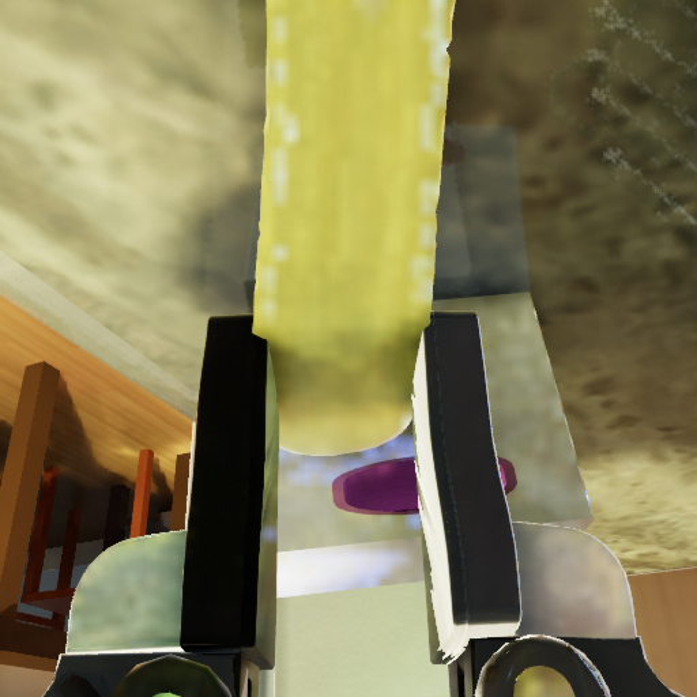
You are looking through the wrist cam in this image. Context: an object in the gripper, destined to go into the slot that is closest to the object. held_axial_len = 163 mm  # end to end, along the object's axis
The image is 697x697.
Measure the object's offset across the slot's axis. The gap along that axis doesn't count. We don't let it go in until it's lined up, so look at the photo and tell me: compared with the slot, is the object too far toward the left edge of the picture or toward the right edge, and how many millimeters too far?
Toward the left edge, 14.8 mm
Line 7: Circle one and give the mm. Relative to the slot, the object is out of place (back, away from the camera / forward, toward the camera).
Back, away from the camera, 0.6 mm
